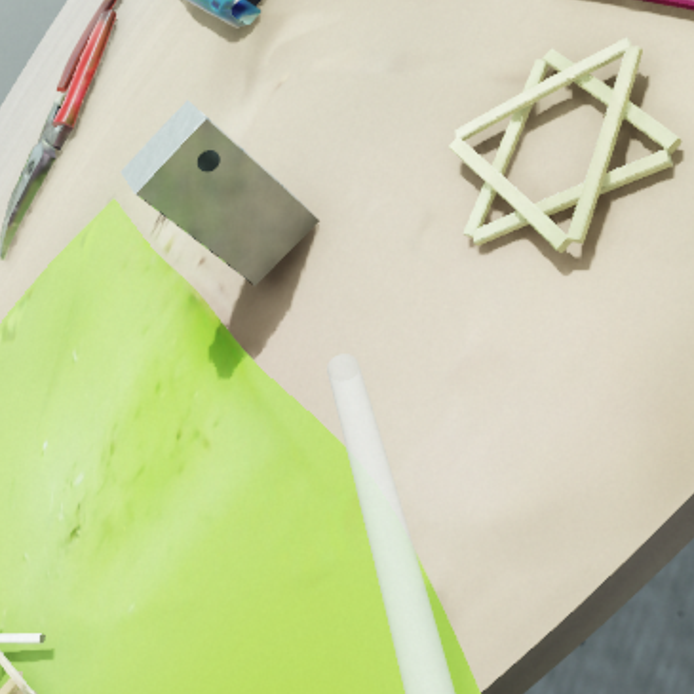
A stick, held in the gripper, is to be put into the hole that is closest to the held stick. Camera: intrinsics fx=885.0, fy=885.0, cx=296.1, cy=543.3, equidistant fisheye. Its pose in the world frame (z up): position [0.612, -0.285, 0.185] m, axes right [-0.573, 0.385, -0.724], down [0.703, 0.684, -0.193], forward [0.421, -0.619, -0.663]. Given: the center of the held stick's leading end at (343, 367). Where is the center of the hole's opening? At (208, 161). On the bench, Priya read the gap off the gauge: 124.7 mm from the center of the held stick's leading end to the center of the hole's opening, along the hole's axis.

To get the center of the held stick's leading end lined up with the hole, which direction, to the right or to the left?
Right
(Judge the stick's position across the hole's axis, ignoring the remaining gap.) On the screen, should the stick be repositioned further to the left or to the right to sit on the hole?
It should be repositioned further to the right.
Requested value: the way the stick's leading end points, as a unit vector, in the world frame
[-0.13, -0.96, -0.26]
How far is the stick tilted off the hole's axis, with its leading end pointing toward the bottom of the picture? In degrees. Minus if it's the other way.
4
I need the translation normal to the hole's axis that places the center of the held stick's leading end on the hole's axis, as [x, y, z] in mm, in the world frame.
[-5.6, 0.0, -7.1]
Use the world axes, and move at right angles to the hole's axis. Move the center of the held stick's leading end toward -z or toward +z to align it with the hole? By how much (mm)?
-z, 7.1 mm
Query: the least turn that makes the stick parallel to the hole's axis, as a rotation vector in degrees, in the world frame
[-15, 0, 7]
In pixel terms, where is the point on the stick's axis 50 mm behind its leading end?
(384, 518)
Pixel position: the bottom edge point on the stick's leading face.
(342, 381)
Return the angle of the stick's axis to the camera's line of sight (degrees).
34 deg
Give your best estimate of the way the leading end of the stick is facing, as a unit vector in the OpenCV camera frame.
[-0.11, -0.69, 0.71]
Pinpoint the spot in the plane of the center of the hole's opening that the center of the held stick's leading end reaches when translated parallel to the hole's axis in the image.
(182, 165)
